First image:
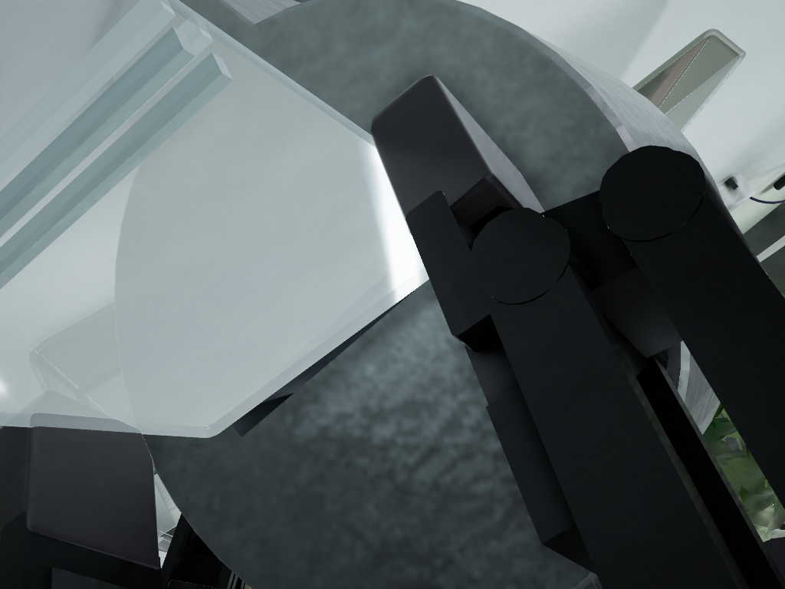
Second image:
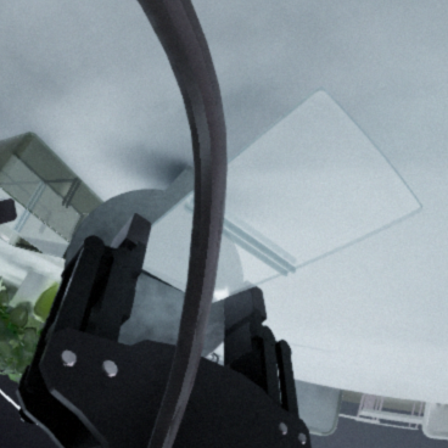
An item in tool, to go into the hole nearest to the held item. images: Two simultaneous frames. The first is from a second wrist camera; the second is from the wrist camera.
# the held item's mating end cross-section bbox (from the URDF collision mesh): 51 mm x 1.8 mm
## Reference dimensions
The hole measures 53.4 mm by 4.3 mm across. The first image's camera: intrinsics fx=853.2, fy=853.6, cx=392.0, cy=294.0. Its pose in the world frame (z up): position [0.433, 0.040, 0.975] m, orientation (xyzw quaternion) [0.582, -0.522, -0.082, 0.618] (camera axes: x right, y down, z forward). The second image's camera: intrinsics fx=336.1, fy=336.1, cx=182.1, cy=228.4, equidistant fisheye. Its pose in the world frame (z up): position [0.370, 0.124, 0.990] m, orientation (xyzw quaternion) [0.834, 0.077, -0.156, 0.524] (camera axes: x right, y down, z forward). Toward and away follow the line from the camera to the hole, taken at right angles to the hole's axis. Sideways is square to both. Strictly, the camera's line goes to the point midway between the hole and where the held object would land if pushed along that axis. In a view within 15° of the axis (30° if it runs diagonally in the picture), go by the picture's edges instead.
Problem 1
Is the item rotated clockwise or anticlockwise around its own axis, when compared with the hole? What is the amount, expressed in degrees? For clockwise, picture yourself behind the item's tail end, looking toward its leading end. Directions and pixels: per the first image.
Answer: Clockwise, 1 degree
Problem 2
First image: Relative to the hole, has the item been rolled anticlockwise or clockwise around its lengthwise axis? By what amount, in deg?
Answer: Clockwise, 1 degree
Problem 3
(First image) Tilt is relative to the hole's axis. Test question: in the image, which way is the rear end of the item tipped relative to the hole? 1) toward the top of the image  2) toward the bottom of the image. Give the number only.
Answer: 1
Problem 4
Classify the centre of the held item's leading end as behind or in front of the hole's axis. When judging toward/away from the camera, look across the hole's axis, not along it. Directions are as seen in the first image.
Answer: In front
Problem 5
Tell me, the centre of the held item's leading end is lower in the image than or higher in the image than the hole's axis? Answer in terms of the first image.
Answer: Lower
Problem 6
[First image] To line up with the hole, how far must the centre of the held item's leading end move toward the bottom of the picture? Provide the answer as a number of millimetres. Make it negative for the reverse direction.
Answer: -0.9
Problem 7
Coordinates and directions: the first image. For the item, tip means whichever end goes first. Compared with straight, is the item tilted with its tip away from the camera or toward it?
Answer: It's tilted with its tip away from the camera.
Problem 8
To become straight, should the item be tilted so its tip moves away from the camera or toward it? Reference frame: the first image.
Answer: It should be tilted so its tip moves toward the camera.
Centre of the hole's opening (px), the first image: [347, 328]
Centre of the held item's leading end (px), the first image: [343, 336]
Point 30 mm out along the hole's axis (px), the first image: [204, 361]
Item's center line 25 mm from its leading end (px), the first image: [224, 303]
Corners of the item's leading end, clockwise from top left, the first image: [209, 427], [489, 220], [496, 231], [213, 438]
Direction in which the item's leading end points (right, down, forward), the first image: [0.47, 0.18, 0.86]
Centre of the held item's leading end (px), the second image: [165, 280]
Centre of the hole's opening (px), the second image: [160, 277]
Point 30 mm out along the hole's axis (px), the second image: [180, 265]
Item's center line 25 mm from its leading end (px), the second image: [195, 263]
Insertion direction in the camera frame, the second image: [-0.33, 0.29, 0.90]
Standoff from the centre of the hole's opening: 5.1 mm
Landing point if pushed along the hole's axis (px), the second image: [162, 281]
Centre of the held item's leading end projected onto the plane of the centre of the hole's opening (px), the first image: [362, 331]
